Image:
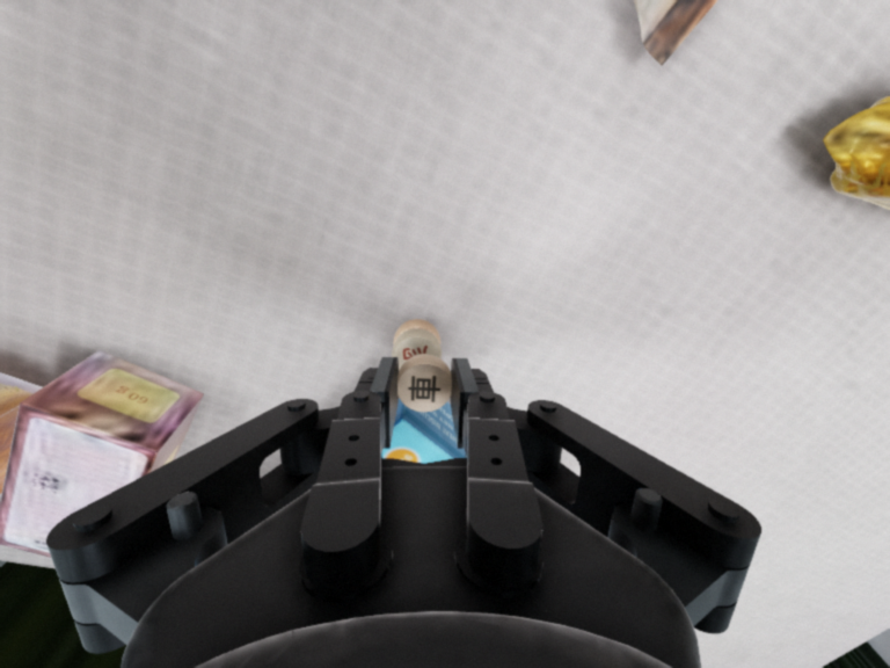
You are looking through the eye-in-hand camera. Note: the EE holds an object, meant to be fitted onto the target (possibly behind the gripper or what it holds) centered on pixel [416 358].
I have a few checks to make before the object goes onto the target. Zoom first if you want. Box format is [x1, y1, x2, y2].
[370, 300, 490, 420]
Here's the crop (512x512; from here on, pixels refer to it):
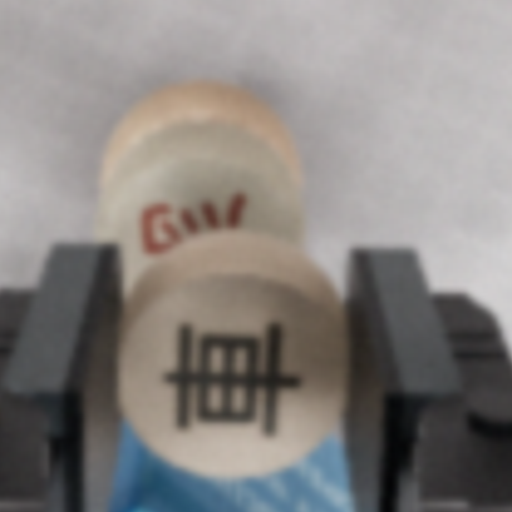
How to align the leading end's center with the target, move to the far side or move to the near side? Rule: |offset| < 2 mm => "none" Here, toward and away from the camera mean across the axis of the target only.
none
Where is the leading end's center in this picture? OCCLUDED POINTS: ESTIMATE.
(234, 330)
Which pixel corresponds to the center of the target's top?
(200, 250)
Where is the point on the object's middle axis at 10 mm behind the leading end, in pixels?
(233, 377)
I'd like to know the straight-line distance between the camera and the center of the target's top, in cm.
18.1 cm
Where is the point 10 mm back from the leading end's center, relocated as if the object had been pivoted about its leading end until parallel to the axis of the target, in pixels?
(235, 385)
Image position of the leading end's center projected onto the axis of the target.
(199, 329)
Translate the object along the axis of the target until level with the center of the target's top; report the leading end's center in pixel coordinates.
(232, 252)
